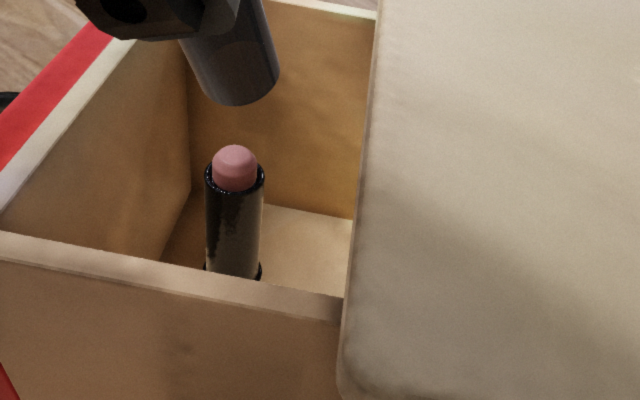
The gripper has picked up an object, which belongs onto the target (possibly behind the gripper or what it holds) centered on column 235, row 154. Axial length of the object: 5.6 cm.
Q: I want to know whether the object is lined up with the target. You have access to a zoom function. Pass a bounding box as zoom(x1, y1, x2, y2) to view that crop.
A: zoom(140, 0, 340, 200)
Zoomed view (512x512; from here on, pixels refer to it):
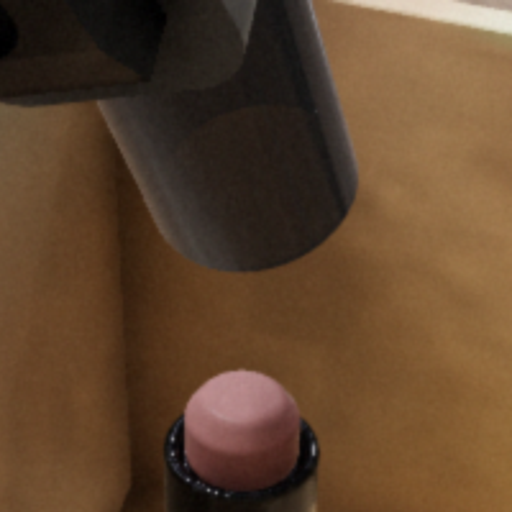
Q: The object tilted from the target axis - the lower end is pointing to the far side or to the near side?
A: Far side
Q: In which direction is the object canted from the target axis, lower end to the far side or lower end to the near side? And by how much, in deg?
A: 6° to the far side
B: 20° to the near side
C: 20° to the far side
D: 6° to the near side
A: C
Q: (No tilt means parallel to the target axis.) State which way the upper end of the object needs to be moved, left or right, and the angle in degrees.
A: Right, 15 degrees
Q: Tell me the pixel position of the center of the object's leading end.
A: (255, 185)
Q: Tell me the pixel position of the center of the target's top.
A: (243, 394)
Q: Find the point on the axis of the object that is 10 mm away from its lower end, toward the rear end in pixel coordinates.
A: (225, 109)
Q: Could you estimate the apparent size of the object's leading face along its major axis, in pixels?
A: 210
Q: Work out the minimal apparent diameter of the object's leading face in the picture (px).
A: 164
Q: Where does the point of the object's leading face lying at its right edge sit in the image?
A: (358, 175)
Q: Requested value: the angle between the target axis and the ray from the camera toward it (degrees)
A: 50
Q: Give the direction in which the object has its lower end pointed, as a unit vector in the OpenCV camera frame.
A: [0.12, 0.42, 0.90]
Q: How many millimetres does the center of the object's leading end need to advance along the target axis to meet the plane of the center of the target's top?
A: 24 mm
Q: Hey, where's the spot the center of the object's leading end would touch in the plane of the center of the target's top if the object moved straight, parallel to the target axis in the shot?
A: (246, 391)
